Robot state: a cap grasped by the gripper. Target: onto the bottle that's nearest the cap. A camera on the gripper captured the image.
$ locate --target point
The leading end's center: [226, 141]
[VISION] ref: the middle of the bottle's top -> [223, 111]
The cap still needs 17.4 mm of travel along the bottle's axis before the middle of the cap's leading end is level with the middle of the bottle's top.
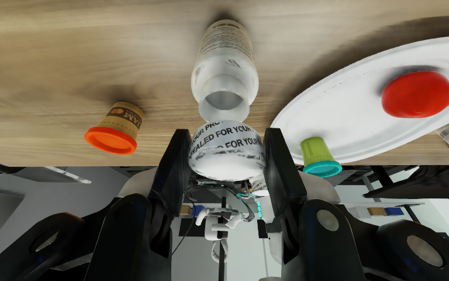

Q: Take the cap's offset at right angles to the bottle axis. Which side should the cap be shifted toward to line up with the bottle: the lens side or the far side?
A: the lens side

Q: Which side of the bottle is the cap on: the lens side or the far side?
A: the far side

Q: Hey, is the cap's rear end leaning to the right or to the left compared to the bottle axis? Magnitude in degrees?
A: 1° left

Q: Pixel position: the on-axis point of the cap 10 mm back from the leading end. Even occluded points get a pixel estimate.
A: [226, 156]

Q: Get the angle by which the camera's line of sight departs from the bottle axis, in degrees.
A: 44

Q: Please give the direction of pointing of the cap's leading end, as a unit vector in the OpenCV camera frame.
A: [0.04, -0.81, 0.59]

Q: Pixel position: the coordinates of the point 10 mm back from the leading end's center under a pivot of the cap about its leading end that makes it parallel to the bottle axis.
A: [226, 157]

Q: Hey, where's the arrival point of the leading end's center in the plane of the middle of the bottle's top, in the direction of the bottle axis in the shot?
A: [227, 119]

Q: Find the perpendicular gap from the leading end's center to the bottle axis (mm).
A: 7
